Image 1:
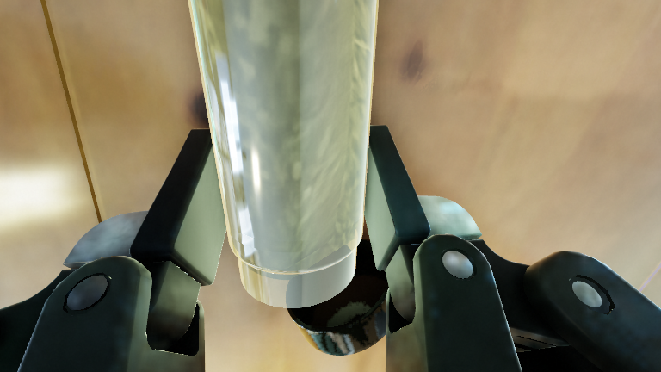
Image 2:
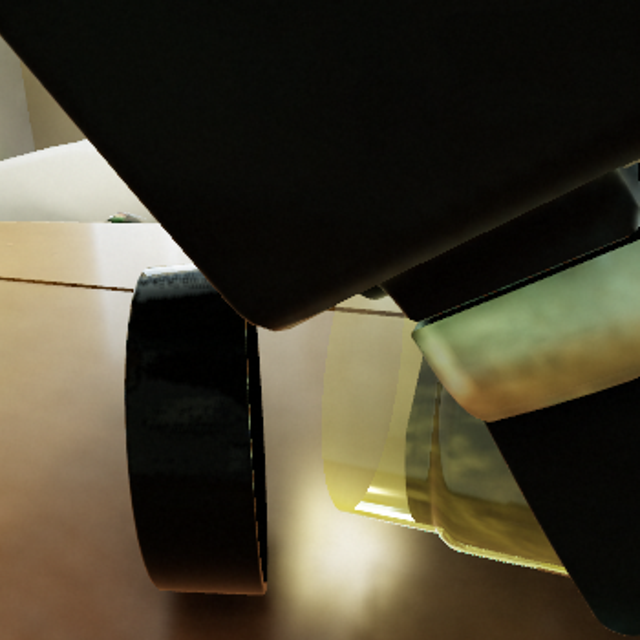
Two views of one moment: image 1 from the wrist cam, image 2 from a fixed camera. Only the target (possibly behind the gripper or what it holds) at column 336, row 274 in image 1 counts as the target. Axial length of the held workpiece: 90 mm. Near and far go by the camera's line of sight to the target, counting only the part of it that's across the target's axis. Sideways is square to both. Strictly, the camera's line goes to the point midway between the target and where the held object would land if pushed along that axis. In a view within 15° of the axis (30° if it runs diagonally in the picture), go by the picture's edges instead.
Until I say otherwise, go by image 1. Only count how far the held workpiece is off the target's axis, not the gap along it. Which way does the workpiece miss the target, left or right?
left
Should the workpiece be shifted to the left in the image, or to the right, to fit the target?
It should be shifted to the right.
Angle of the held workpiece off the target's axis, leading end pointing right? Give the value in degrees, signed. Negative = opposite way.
-21
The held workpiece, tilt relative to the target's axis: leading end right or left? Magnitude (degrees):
left, 21°
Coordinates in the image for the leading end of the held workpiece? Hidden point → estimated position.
(299, 260)
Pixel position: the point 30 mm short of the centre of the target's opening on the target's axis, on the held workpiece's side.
(307, 212)
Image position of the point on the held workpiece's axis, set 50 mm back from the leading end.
(293, 113)
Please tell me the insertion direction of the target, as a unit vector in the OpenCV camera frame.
[0.35, 0.86, 0.38]
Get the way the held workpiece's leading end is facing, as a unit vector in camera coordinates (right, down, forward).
[-0.01, 0.94, 0.35]
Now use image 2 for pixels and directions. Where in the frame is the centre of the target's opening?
(258, 422)
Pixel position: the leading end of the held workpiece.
(368, 368)
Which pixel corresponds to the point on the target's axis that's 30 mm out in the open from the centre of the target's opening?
(512, 415)
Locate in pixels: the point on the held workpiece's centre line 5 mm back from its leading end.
(407, 372)
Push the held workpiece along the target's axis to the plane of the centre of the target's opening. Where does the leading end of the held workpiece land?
(257, 374)
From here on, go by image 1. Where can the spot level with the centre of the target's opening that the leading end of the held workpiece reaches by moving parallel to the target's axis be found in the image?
(315, 288)
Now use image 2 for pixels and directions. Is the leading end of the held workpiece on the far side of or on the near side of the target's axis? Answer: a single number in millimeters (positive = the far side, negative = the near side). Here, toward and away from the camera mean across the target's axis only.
7
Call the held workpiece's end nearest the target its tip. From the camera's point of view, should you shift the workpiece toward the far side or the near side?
The near side
